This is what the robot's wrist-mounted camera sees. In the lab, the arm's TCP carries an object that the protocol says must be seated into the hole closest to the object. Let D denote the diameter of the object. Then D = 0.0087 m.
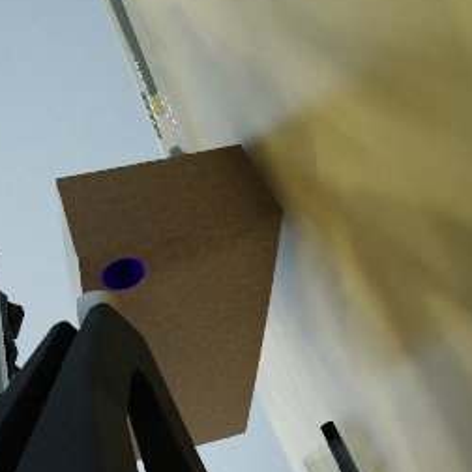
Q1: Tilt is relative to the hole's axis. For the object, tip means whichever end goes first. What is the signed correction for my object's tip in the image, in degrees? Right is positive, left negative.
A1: -11°
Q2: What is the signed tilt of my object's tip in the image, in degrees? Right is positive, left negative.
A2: 11°
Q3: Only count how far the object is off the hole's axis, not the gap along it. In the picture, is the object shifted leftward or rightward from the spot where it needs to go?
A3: It's shifted leftward.
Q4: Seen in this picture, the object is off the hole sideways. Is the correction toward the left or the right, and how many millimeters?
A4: Toward the right, 7.0 mm
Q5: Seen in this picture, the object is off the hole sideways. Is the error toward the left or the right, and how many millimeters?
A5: Toward the left, 7.0 mm
